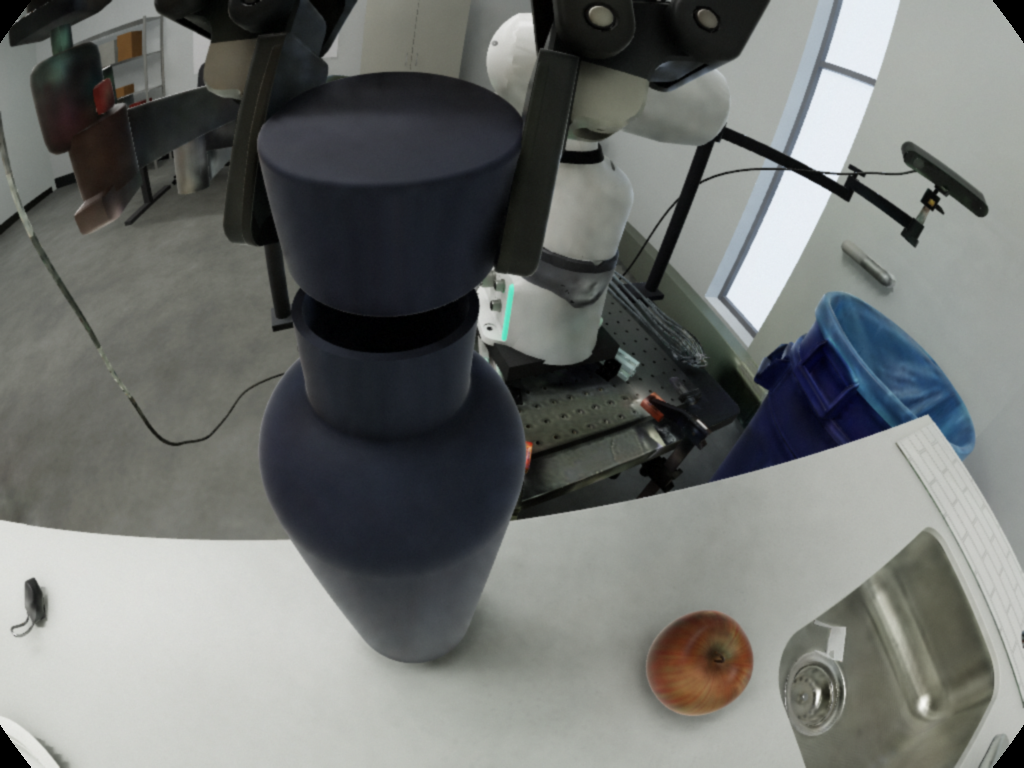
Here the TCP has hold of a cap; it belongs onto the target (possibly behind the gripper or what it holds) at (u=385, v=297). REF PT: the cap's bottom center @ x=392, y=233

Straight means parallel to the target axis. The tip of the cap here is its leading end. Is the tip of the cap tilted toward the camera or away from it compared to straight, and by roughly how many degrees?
Away from the camera, 16°

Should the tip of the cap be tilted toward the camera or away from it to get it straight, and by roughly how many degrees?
Toward the camera, 16°

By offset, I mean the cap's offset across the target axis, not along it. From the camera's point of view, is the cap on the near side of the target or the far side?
The far side.

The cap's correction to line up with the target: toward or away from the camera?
Toward

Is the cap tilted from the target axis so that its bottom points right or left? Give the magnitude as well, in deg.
Right, 2°

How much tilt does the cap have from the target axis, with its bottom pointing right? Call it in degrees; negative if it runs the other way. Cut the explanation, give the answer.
2
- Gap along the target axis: 9 mm
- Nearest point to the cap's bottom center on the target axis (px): x=385, y=254
